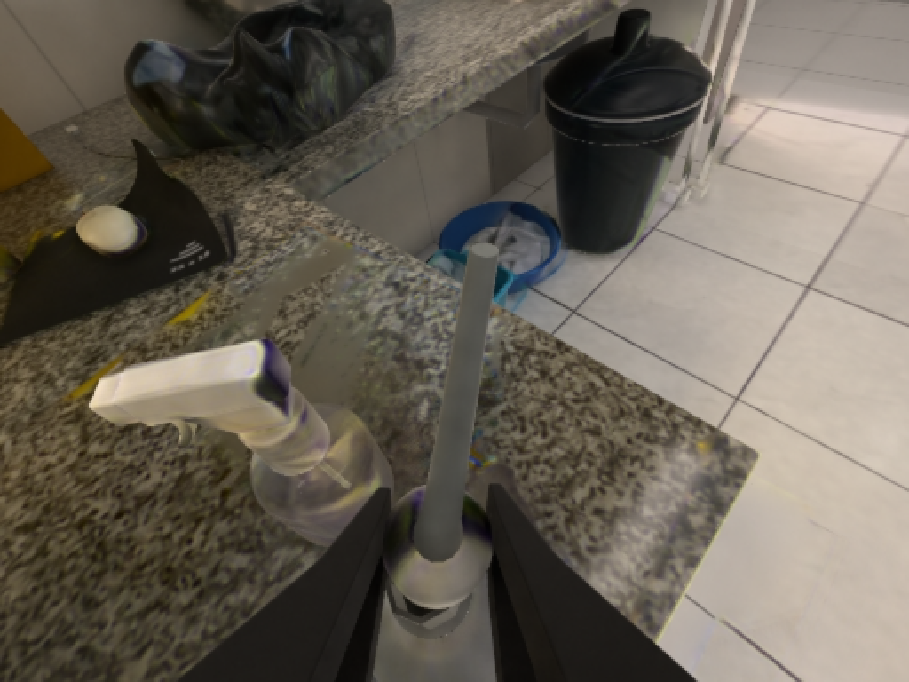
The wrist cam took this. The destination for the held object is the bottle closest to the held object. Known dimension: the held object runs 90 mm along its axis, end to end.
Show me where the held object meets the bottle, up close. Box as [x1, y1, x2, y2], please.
[300, 402, 580, 682]
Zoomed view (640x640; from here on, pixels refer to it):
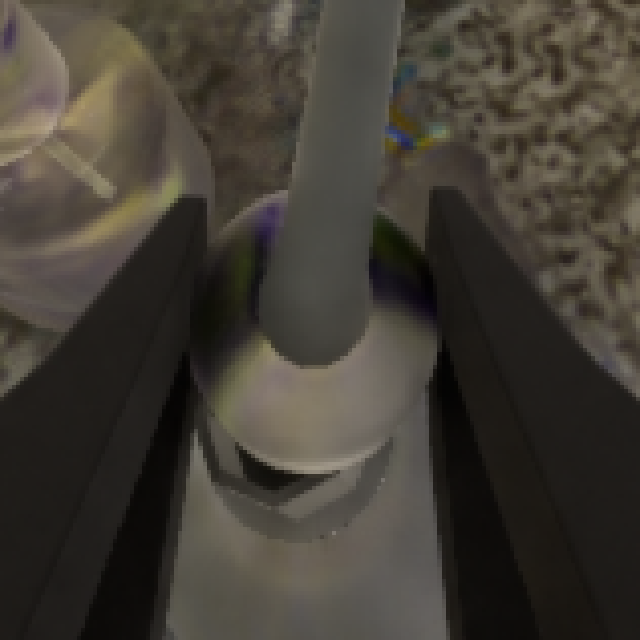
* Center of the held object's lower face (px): (313, 344)
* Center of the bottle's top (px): (275, 403)
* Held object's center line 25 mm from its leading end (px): (315, 302)
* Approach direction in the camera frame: [0.12, 0.61, 0.78]
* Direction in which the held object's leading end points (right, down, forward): [-0.04, 0.56, 0.83]
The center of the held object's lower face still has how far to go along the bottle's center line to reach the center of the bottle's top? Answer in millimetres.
Unclear from nearly end-on: roughly 2 to 16 mm. A look from the side would help.
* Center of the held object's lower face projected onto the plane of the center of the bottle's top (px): (318, 352)
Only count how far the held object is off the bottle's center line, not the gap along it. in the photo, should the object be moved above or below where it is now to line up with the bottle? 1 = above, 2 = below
2
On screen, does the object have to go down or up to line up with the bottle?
Down
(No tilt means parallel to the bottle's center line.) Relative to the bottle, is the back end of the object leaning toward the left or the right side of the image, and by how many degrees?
Toward the right side, 9 degrees
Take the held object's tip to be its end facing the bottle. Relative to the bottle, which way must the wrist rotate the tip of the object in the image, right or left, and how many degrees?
Right, 9 degrees
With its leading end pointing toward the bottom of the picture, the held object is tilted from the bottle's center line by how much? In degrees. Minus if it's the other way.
-4
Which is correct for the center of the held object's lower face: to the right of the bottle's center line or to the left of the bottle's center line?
Right
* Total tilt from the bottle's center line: 10 deg
